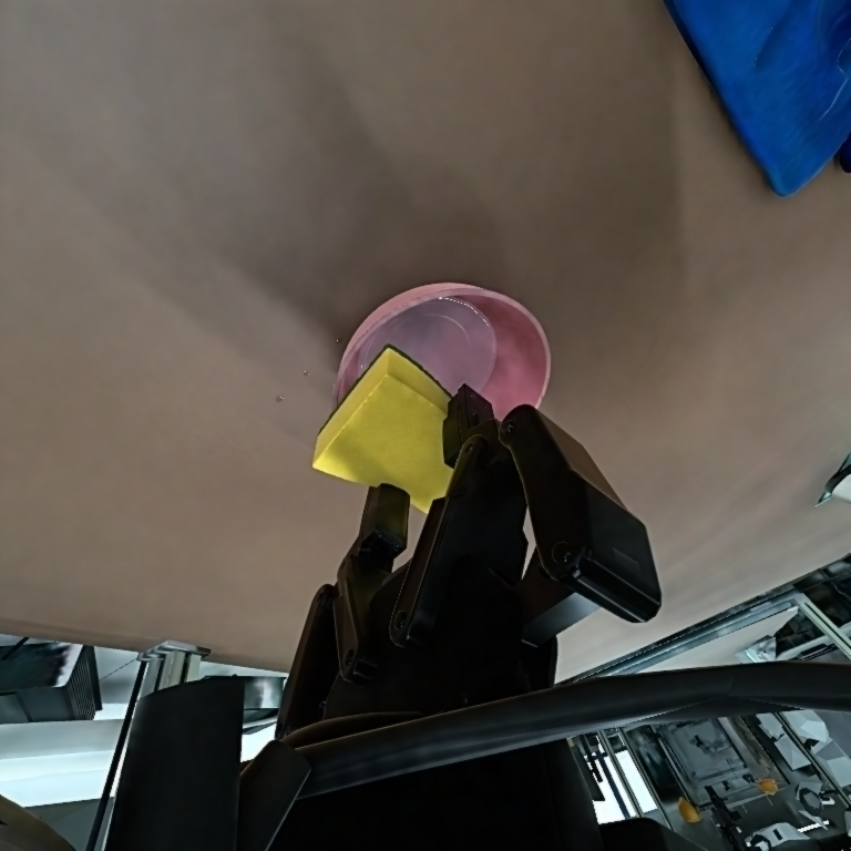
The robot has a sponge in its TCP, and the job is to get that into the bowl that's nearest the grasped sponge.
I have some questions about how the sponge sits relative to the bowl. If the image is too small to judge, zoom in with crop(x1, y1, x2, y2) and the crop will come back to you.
crop(190, 150, 620, 580)
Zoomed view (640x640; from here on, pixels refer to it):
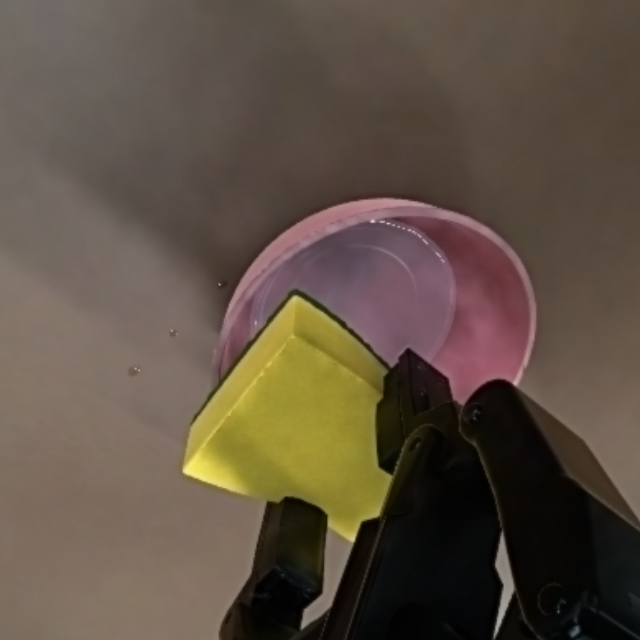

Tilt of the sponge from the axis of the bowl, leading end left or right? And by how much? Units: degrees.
8 degrees right

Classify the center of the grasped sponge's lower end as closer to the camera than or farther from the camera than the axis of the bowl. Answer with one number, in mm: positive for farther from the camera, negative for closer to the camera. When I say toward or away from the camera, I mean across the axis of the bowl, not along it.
3.3

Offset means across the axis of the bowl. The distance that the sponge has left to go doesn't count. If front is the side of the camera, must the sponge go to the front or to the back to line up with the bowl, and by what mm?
To the front, 3.3 mm.

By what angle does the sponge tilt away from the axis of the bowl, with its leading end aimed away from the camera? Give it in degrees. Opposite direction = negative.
5

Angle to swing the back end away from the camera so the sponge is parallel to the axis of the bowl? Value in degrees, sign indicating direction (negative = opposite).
5

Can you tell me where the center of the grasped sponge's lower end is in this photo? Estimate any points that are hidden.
(347, 417)

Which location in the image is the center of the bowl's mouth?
(382, 375)

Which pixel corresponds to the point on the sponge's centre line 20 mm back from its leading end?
(351, 452)

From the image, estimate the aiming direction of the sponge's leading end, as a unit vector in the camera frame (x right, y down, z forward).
[-0.09, -0.63, 0.77]

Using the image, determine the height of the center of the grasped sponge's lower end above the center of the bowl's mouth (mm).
11.0

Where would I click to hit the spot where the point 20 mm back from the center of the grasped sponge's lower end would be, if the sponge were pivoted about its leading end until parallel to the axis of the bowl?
(359, 452)

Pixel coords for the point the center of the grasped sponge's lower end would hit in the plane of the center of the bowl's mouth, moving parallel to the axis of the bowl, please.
(340, 399)
